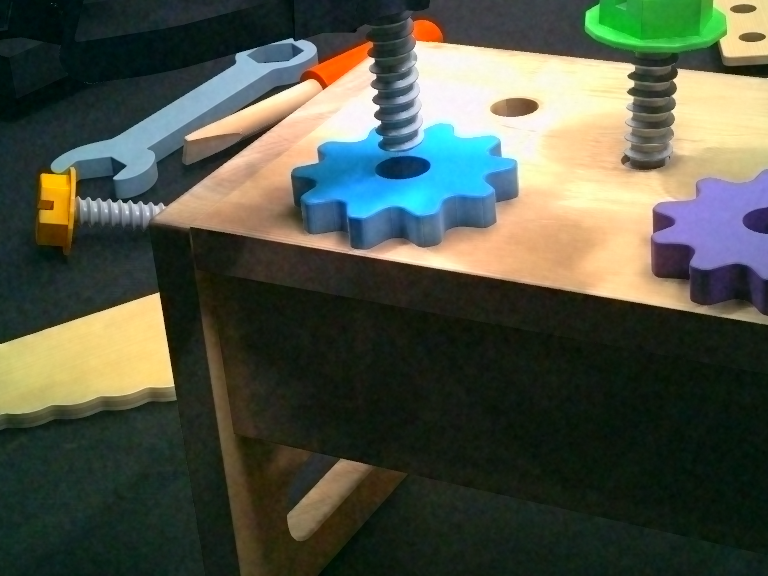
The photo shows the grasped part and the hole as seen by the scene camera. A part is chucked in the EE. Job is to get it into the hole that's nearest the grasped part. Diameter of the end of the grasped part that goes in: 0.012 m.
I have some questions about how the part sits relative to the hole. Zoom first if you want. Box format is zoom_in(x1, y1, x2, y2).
zoom_in(290, 0, 540, 250)
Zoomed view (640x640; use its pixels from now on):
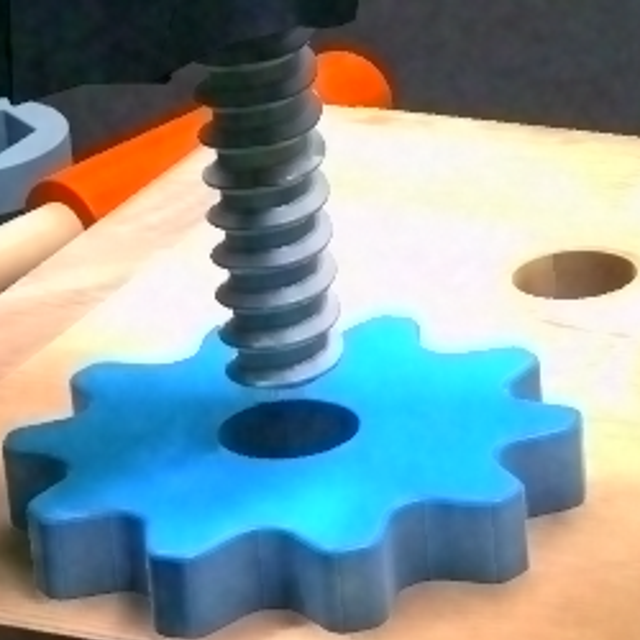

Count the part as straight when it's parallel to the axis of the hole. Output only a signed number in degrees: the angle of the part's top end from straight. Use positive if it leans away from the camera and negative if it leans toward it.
-4

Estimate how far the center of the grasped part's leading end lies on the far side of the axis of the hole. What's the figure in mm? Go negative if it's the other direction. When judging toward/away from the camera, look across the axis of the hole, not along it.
0
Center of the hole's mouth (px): [288, 428]
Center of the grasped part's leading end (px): [284, 372]
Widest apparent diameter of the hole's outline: 142 px
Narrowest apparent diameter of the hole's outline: 58 px
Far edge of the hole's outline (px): [285, 399]
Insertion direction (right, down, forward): [0.09, 0.88, 0.47]
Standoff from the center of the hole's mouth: 6 mm
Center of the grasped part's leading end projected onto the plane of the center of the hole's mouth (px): [289, 428]
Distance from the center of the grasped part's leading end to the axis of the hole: 0 mm
